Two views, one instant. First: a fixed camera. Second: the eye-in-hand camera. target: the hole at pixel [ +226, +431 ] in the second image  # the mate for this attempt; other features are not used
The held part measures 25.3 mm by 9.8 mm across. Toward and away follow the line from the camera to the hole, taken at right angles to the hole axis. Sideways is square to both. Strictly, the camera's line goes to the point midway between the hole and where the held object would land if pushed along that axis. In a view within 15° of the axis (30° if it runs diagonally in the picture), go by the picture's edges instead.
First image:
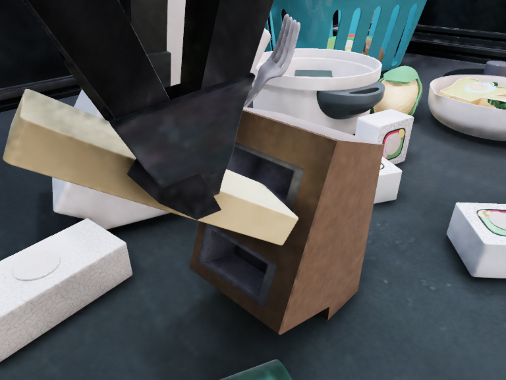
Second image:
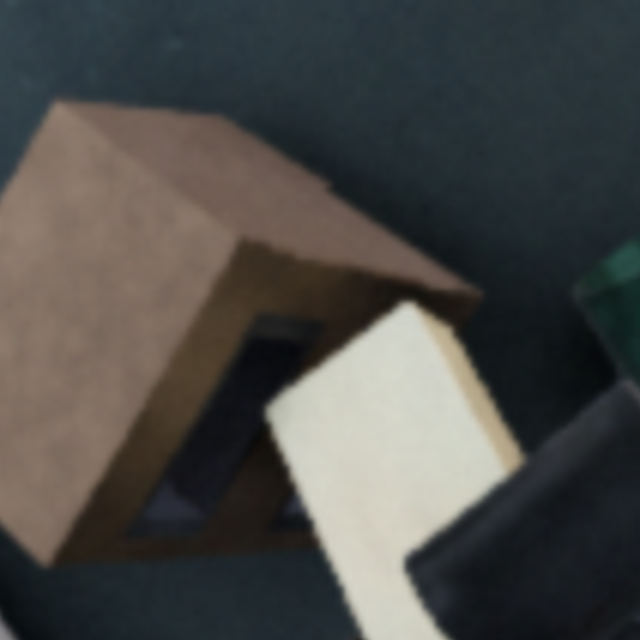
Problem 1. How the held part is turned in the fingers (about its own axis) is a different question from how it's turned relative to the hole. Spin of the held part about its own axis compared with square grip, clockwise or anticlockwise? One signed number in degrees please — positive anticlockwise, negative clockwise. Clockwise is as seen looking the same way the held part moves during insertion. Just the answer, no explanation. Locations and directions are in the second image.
0
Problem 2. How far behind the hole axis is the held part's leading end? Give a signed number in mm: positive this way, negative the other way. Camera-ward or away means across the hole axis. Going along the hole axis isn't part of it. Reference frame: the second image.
2
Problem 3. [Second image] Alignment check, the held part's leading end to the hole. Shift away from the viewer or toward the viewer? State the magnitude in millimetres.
Toward, 2 mm
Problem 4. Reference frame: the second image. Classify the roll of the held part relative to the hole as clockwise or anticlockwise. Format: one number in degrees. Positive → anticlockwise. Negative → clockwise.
-8
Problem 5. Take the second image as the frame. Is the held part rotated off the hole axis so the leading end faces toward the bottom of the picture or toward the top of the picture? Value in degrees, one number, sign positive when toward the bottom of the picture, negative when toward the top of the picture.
-23
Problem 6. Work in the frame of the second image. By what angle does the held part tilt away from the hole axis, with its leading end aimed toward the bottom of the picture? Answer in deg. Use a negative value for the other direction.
-23
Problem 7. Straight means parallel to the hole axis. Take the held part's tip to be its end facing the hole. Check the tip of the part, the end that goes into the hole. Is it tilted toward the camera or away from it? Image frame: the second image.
Away from it
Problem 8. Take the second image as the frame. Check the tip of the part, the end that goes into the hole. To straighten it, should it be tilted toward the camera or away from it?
Toward the camera
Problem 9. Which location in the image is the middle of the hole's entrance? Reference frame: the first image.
(256, 176)
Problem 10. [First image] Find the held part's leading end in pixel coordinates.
(273, 213)
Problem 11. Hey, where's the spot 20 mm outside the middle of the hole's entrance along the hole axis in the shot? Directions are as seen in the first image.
(216, 177)
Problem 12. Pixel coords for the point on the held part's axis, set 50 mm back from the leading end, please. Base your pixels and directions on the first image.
(126, 160)
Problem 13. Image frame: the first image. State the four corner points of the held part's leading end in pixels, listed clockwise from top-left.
(263, 183), (300, 219), (284, 246), (249, 207)
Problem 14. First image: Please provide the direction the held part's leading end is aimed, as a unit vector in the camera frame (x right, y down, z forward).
[0.77, 0.30, 0.57]
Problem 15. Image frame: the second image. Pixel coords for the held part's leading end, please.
(354, 364)
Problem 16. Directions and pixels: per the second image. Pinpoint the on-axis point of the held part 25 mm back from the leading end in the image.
(429, 514)
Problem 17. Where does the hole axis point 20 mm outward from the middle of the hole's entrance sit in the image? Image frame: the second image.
(333, 518)
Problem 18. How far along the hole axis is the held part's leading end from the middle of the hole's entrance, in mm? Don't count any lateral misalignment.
8 mm
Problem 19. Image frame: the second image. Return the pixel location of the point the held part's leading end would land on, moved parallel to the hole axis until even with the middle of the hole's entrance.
(313, 334)
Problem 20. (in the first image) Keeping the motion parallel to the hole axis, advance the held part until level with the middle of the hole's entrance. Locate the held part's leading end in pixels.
(286, 210)
